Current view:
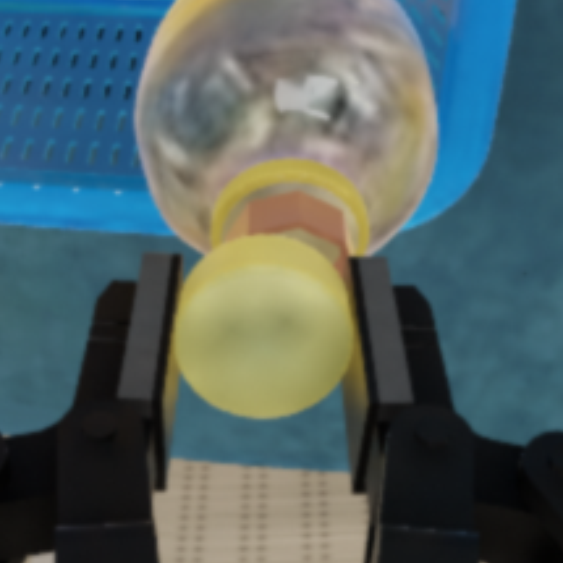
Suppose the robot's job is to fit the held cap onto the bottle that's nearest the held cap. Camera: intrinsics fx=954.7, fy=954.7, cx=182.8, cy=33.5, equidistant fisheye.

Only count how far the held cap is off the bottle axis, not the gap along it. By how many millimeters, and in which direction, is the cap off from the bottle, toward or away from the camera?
2.1 mm away from the camera
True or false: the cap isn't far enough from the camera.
False
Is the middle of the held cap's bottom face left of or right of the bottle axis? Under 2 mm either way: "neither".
Left
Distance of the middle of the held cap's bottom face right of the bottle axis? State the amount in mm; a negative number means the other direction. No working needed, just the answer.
-4.7
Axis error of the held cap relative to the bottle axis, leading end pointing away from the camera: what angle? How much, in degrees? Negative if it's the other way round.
+13.8
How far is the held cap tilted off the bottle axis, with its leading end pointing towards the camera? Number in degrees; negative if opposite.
-13.8
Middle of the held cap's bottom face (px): (263, 308)
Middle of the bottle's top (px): (290, 275)
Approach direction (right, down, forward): [0.08, -0.41, 0.91]
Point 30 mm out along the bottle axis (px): (292, 395)
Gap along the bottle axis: 6.7 mm
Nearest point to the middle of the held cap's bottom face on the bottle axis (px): (291, 299)
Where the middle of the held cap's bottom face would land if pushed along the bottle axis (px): (264, 284)
